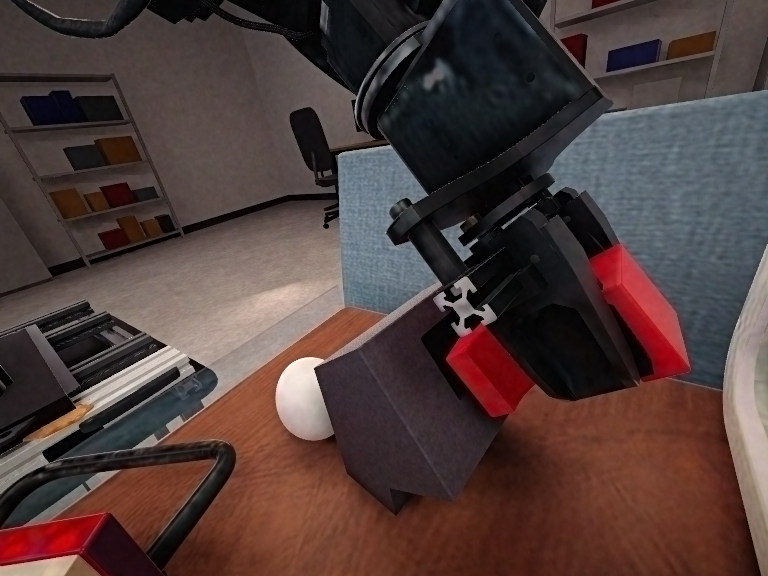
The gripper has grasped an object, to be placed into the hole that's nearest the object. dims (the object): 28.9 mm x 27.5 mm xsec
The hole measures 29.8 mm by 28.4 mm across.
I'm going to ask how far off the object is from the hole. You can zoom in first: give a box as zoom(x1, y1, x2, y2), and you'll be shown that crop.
zoom(290, 210, 650, 570)
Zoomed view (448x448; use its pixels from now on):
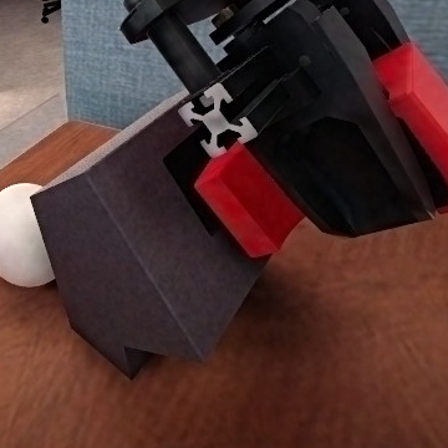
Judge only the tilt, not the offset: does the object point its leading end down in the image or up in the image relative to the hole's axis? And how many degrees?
down, 6°
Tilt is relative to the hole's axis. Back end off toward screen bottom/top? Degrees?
Toward screen top, 6°
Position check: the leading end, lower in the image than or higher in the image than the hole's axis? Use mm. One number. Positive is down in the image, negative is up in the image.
7.9
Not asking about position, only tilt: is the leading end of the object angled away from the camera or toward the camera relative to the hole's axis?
toward
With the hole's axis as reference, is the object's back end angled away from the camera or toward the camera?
away
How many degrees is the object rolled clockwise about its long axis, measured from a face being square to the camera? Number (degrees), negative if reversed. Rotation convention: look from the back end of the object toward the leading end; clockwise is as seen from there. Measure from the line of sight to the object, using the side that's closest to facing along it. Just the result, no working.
-26
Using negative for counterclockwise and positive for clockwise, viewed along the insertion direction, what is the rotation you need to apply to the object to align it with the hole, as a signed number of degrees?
+6°
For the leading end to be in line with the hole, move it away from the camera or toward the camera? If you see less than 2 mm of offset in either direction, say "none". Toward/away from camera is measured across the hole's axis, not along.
toward
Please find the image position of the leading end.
[236, 192]
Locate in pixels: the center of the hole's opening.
[211, 173]
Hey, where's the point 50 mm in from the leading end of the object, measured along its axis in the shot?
[402, 129]
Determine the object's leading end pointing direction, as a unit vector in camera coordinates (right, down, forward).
[-0.57, 0.46, 0.69]
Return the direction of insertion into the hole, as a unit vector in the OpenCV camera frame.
[-0.53, 0.35, 0.77]
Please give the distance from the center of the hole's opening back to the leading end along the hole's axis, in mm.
5.7 mm
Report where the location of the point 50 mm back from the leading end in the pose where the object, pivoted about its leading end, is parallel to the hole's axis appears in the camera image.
[408, 154]
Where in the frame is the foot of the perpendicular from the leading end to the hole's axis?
[224, 169]
